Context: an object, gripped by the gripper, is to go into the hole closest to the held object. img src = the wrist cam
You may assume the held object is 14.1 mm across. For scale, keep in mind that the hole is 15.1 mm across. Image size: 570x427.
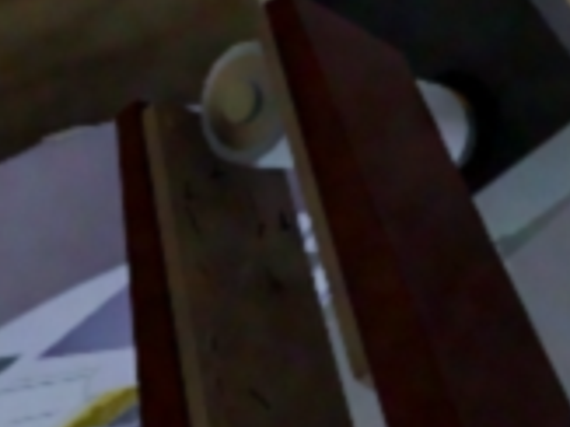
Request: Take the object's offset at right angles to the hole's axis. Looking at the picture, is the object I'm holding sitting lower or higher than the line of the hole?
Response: lower
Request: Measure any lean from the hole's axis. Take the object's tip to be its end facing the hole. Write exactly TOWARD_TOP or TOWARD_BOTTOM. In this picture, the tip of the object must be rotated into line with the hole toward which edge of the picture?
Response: TOWARD_BOTTOM
